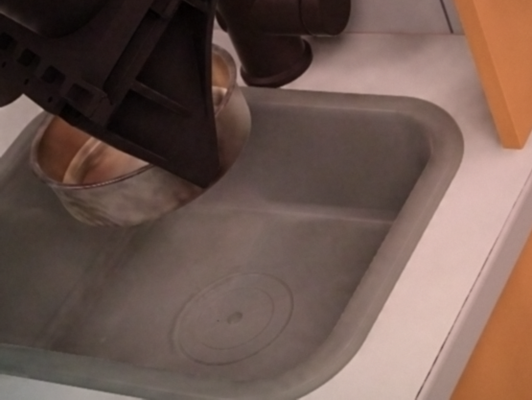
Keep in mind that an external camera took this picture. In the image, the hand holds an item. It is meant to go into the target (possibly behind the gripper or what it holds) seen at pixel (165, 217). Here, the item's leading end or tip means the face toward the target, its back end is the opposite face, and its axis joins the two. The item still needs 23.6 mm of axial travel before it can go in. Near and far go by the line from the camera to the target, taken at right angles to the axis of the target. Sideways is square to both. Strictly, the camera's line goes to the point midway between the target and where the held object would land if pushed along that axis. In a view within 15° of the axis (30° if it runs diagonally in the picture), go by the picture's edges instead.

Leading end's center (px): [160, 162]
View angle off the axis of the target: 54 deg
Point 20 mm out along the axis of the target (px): [147, 184]
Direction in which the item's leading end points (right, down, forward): [0.38, 0.74, 0.55]
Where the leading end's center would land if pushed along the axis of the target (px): [180, 201]
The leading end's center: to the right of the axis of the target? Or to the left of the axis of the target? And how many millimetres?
9.2 mm right
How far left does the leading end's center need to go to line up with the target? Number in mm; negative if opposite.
9.2
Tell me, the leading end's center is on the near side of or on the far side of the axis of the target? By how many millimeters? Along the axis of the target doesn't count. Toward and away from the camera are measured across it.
5.2 mm to the far side
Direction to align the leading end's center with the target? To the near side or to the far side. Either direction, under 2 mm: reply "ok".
Near side
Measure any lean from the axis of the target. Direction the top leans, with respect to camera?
Away from the camera.
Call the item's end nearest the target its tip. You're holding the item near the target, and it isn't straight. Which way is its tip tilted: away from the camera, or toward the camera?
toward
